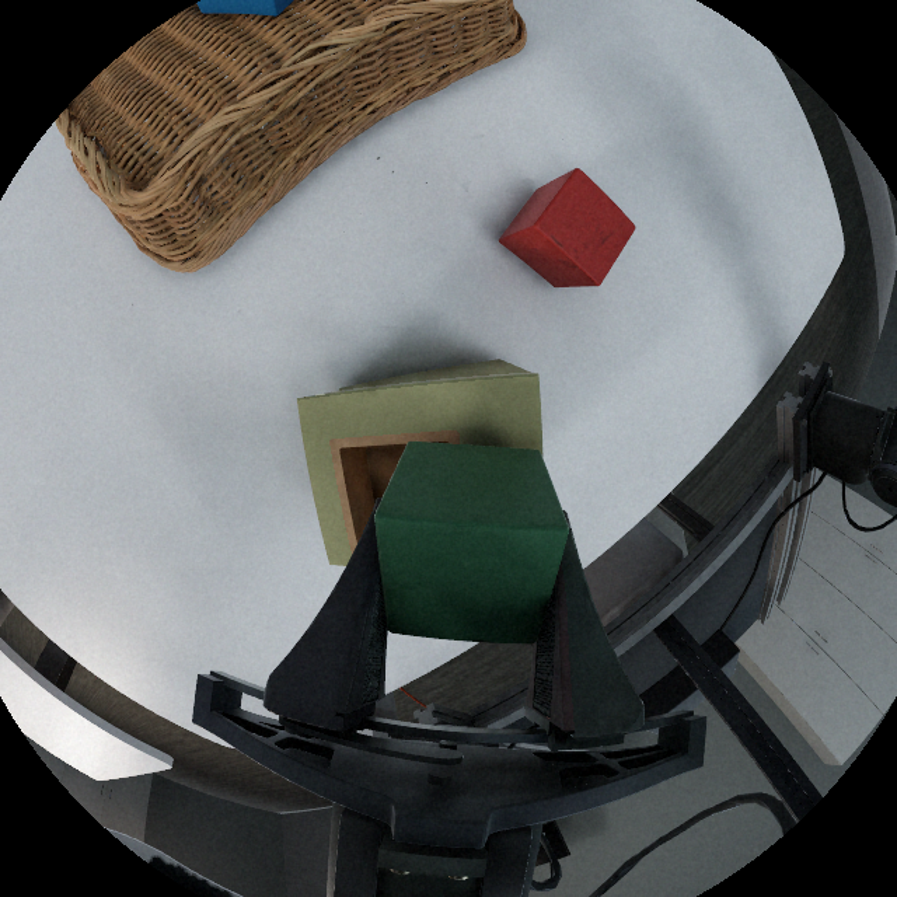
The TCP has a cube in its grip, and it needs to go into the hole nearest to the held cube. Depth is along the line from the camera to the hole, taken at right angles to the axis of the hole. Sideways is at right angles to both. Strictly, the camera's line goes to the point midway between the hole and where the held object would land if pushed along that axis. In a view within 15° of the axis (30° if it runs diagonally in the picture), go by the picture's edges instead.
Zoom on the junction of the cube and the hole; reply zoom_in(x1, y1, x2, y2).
zoom_in(230, 260, 660, 690)
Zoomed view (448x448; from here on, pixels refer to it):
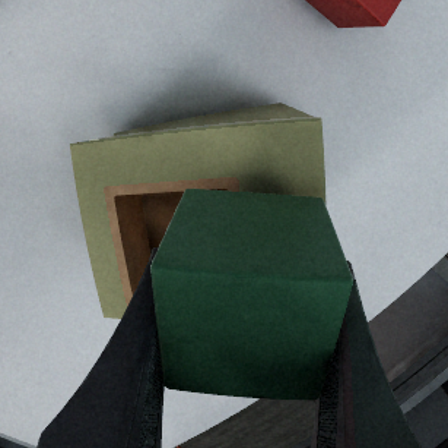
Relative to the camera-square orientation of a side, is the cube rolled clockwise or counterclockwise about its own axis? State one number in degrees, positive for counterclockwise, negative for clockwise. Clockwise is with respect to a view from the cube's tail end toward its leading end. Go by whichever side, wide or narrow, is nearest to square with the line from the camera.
-0.3
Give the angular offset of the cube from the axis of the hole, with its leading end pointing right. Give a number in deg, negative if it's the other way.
-8.0
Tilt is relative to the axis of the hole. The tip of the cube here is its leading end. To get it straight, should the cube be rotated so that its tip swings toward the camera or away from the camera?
Away from the camera
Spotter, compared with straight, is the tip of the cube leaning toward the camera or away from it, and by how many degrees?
Toward the camera, 7.3°
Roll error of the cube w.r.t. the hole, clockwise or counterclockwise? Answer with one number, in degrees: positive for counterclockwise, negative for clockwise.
-8.8
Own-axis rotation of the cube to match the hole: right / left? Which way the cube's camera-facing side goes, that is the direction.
Left
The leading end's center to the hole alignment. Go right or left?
Left
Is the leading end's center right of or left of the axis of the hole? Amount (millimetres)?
26.8 mm right
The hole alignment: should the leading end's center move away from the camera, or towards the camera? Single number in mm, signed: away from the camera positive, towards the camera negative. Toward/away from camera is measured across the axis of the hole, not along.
20.3
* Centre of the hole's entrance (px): (176, 249)
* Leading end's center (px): (250, 251)
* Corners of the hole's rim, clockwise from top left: (113, 195), (228, 188), (239, 301), (133, 299)
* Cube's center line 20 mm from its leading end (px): (248, 282)
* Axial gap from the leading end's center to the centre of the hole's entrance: 11.0 mm
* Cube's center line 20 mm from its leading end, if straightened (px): (244, 273)
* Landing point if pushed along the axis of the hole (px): (253, 241)
